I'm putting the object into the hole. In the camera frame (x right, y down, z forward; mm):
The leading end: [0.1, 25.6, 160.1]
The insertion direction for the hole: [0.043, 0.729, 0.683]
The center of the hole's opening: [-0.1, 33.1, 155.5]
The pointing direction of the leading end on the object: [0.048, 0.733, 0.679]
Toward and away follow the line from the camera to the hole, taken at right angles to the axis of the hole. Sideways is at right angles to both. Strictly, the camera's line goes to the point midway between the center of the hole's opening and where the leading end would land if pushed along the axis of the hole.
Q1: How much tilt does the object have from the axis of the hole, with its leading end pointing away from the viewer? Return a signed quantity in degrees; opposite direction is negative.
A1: -0.3
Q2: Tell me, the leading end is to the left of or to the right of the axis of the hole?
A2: right
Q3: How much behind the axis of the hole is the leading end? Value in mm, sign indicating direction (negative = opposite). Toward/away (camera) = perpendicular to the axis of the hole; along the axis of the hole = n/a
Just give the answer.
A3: 8.5
